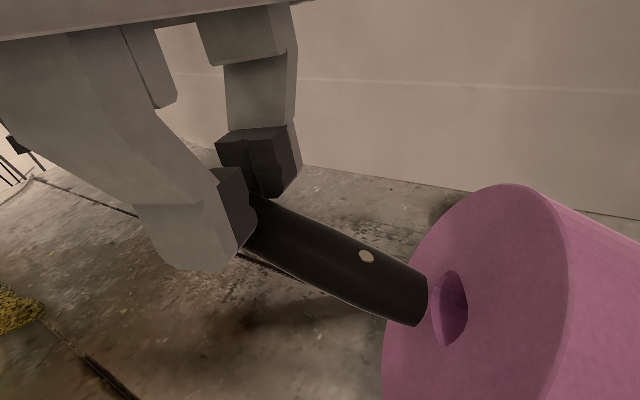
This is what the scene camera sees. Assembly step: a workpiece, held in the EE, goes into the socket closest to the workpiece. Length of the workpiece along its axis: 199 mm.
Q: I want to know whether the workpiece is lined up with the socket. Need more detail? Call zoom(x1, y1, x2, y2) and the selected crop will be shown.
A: zoom(200, 60, 540, 400)
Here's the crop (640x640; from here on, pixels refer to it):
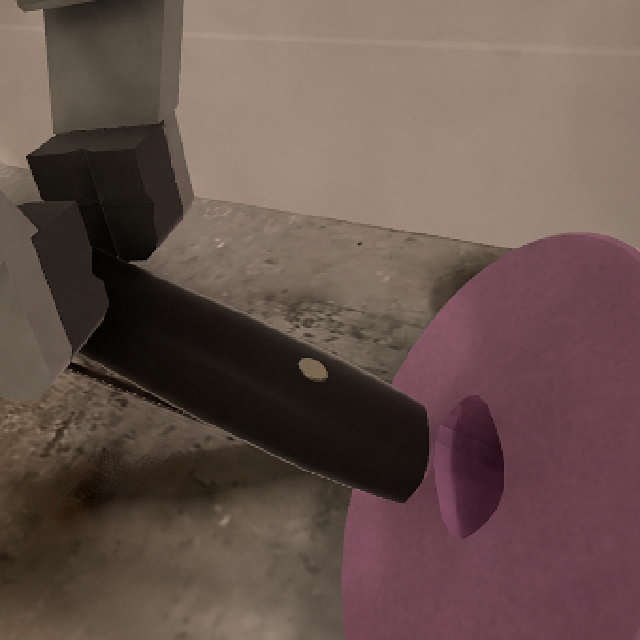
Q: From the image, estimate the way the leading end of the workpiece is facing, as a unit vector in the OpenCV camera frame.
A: [0.90, 0.44, -0.06]
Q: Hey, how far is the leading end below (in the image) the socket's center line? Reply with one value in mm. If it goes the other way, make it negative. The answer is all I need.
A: 2
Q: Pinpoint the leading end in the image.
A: (422, 460)
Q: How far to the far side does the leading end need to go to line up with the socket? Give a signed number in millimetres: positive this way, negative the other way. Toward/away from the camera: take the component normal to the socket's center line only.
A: -1
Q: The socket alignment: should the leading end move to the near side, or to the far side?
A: Near side
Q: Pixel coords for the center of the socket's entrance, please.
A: (465, 462)
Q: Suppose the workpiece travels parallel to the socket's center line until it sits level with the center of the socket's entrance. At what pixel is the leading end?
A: (456, 475)
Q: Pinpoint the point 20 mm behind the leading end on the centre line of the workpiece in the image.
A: (291, 395)
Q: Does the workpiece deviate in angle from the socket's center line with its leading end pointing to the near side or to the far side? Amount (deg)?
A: 8° to the near side
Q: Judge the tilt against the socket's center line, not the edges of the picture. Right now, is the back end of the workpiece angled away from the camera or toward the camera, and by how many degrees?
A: Away from the camera, 8 degrees
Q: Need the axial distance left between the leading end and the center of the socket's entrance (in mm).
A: 5
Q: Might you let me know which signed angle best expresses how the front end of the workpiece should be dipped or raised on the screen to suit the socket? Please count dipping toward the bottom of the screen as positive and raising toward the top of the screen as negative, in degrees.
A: -2°
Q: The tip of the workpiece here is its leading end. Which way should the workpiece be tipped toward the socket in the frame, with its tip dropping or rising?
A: rising
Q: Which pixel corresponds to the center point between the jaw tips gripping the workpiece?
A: (90, 297)
